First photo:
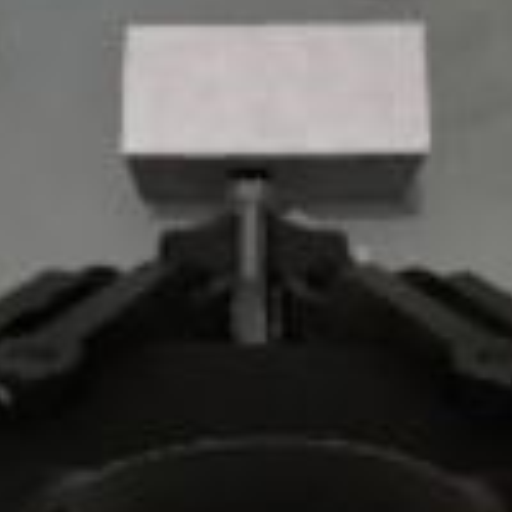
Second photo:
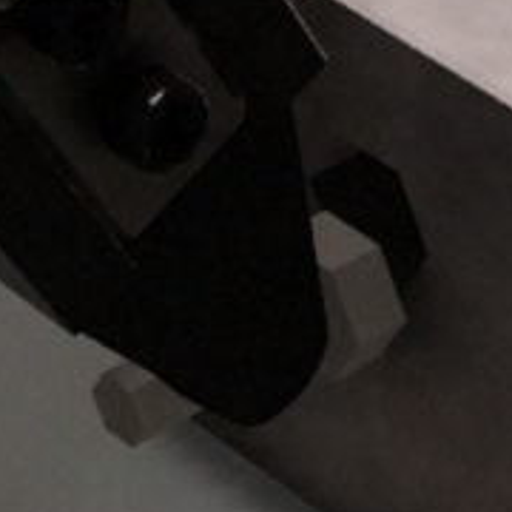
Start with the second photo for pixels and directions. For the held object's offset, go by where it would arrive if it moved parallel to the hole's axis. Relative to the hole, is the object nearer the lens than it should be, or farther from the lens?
Farther

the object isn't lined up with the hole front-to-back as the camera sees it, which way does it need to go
forward, toward the camera

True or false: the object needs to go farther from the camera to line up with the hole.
False

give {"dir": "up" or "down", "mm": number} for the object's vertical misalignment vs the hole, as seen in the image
{"dir": "down", "mm": 3.2}
